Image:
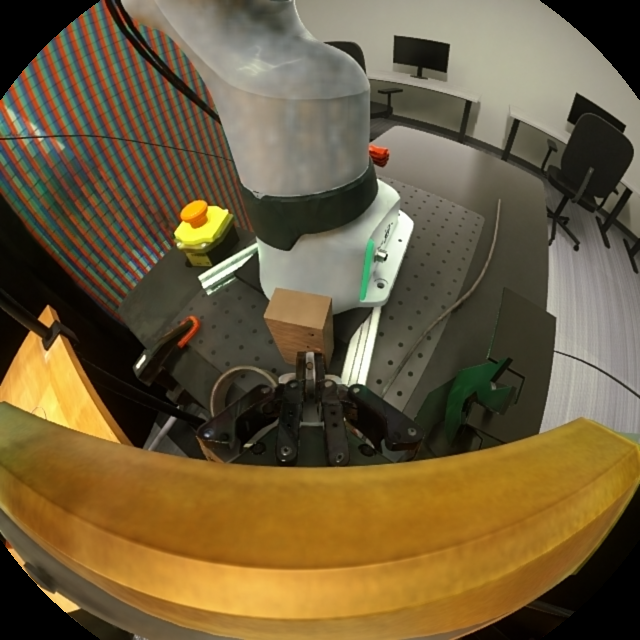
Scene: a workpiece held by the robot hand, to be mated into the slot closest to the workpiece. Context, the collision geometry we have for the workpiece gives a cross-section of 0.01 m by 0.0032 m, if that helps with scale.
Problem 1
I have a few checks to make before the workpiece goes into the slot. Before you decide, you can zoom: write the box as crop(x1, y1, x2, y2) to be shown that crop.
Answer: crop(250, 320, 350, 420)
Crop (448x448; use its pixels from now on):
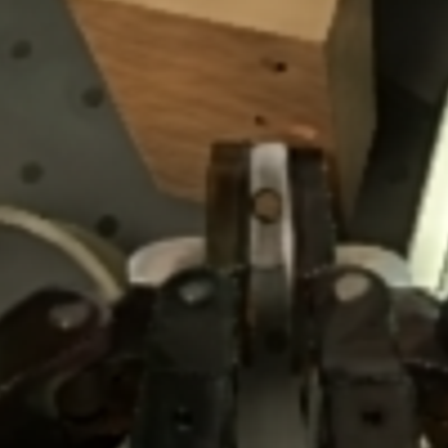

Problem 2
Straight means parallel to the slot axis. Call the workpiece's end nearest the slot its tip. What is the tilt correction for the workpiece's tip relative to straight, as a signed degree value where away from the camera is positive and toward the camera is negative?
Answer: +15°

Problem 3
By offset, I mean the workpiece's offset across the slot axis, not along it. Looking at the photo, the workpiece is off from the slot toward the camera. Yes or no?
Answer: Yes

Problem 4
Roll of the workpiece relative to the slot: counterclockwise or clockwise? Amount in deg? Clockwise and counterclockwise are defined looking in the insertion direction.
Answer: Unclear from this view: somewhere between 32° clockwise and 7° counterclockwise. I'd look again from closer, or from another side.

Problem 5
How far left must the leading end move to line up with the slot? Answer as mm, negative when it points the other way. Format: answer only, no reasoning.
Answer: -2.1

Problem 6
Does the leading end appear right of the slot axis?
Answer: No

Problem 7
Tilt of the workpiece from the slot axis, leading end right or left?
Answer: Left

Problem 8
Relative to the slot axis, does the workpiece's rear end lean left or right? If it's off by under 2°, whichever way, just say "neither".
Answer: Right
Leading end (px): (270, 142)
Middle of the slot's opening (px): (285, 127)
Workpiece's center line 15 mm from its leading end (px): (267, 223)
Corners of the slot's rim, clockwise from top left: (255, 115), (314, 128), (316, 139), (257, 126)
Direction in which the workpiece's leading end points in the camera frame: [0.03, -0.98, 0.22]
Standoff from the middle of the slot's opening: 7.2 mm
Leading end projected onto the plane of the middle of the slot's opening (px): (280, 108)
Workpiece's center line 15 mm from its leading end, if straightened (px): (248, 216)
